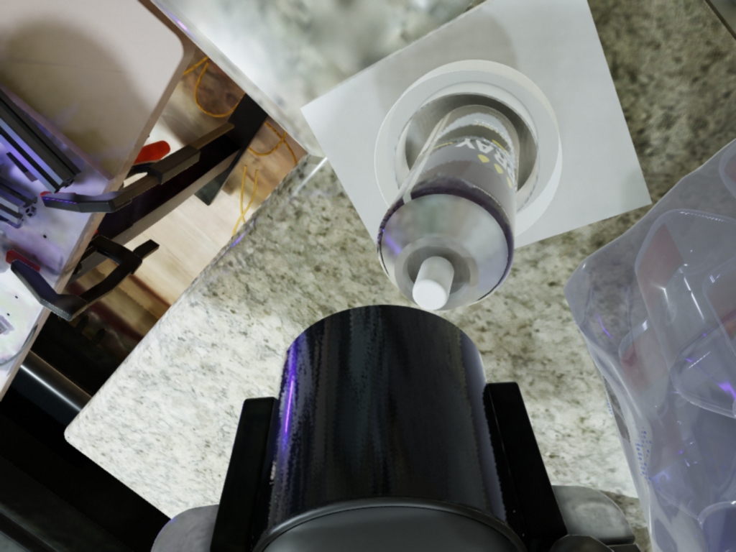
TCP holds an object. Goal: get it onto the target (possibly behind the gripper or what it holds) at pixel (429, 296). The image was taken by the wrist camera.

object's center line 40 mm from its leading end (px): (387, 538)
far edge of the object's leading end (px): (362, 444)
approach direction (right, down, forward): [0.26, -0.50, 0.83]
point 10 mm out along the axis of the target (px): (424, 313)
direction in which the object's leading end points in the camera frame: [0.00, -0.59, 0.81]
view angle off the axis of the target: 34°
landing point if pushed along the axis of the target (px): (414, 288)
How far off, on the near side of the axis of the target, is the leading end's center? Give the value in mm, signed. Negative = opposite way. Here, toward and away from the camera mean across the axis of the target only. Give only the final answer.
1.1
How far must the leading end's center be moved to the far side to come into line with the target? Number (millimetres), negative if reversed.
1.1
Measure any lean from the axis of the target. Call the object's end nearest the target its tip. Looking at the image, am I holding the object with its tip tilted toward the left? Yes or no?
Yes
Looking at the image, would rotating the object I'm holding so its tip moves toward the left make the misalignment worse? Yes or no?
Yes
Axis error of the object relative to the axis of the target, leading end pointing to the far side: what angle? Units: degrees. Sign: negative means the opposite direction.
-1
